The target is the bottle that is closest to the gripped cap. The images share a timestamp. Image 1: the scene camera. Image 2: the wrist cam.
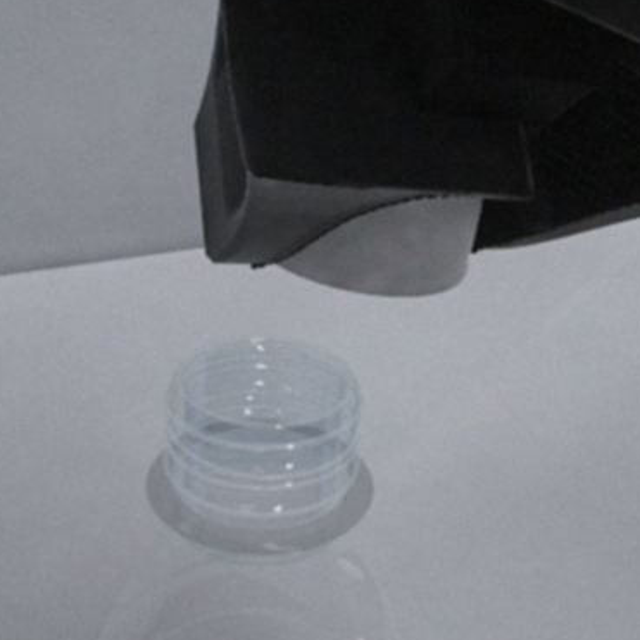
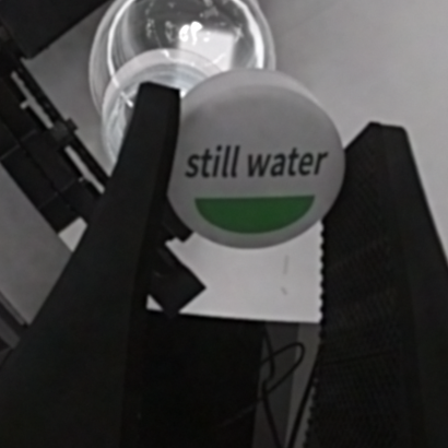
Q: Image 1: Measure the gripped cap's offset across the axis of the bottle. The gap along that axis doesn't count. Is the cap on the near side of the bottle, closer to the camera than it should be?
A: No
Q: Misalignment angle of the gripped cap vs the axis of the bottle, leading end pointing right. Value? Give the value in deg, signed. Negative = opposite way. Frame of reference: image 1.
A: -6.2
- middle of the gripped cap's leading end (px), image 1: (358, 247)
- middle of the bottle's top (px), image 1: (266, 376)
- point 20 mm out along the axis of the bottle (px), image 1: (272, 241)
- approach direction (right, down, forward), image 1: [-0.10, 0.88, 0.46]
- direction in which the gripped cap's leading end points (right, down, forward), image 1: [-0.20, 0.88, 0.43]
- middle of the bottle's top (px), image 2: (163, 139)
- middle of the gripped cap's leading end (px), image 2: (246, 148)
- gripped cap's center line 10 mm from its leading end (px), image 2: (255, 169)
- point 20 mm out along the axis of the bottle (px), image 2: (154, 173)
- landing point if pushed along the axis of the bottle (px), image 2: (243, 125)
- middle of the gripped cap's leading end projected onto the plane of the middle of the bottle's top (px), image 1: (350, 339)
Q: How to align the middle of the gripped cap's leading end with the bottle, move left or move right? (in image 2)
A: left
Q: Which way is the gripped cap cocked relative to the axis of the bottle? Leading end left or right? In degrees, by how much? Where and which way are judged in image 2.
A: left, 6.1°
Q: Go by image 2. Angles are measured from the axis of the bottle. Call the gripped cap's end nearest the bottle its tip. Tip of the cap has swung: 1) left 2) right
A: 1
